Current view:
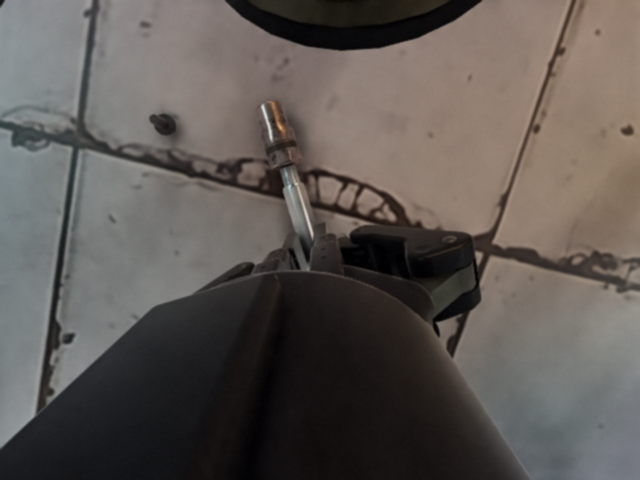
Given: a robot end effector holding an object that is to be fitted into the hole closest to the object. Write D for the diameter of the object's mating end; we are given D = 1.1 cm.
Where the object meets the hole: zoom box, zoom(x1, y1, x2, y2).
zoom(230, 140, 330, 240)
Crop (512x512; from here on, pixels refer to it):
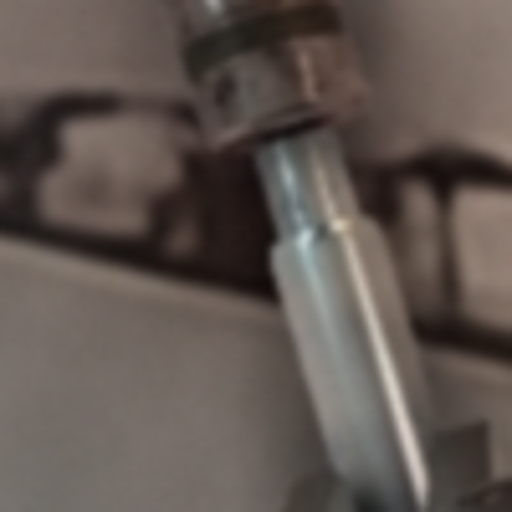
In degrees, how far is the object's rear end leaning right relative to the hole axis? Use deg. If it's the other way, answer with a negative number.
-1
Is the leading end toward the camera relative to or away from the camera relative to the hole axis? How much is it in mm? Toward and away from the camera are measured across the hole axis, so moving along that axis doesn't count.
Hard to tell from this view: somewhere between 12.0 mm toward and 5.0 mm away. A closer look or another angle would help.
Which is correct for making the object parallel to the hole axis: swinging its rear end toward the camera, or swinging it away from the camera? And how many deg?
Away, 4°
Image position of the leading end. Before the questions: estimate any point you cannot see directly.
[295, 145]
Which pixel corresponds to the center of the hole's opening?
[291, 130]
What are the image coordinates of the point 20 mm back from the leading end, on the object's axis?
[340, 293]
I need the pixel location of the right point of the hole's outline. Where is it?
[338, 115]
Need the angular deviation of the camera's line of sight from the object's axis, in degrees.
78°
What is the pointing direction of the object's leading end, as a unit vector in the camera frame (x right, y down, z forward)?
[-0.29, -0.95, -0.06]
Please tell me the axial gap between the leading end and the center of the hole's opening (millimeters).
1.7 mm
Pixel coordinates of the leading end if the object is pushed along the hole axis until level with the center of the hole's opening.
[291, 133]
